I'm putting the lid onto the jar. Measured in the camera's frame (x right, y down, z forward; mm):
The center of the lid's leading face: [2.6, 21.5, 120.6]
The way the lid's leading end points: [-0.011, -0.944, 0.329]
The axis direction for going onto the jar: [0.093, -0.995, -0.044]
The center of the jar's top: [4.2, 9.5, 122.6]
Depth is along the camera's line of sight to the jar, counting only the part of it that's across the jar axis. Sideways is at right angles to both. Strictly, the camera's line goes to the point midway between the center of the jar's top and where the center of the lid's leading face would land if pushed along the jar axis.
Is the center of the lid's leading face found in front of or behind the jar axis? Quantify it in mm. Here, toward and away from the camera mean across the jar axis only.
2.5 mm in front
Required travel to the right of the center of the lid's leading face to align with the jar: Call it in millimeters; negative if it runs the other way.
0.3
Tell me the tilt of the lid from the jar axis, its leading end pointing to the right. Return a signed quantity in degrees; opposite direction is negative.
-7
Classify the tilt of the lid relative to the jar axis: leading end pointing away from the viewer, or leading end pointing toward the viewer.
away
